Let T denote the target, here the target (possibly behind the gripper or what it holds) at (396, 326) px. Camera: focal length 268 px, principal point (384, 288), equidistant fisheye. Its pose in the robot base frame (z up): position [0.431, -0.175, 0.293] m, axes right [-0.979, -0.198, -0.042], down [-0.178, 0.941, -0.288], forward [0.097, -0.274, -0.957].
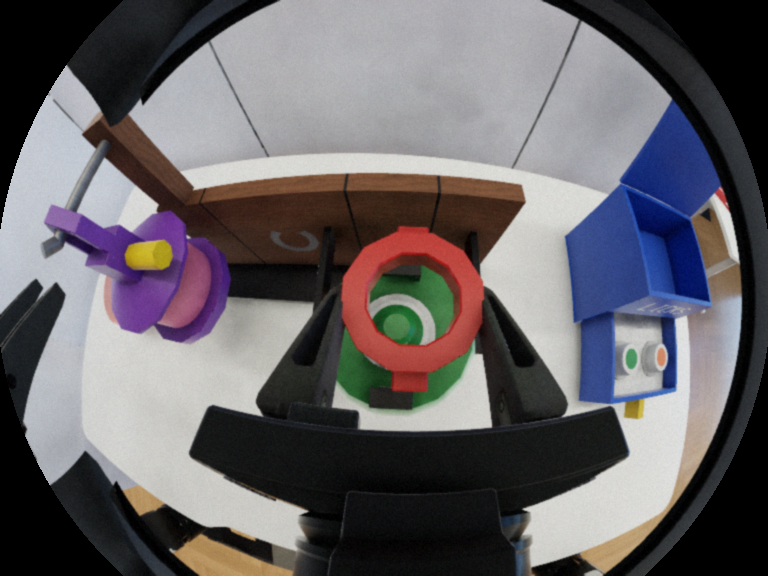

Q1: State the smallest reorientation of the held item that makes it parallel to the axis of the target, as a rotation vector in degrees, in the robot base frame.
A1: [0, 1, 0]
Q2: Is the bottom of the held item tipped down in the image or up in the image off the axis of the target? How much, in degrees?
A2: 0 deg
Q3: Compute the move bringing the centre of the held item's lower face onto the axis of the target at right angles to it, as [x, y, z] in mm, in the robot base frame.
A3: [5.5, 8.6, 0.0]
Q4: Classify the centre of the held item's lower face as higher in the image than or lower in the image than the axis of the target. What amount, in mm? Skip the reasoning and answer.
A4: Higher, 7.4 mm
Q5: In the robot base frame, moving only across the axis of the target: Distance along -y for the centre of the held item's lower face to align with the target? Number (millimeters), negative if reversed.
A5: -8.6
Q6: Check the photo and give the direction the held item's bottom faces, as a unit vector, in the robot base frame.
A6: [0.01, 0.00, -1.00]
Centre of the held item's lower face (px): (411, 304)
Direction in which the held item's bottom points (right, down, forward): [0.03, 0.28, 0.96]
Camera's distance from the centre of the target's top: 14.3 cm
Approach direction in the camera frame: [0.04, 0.29, 0.96]
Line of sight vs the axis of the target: 9 deg
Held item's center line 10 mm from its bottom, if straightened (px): (413, 299)
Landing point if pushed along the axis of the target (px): (409, 312)
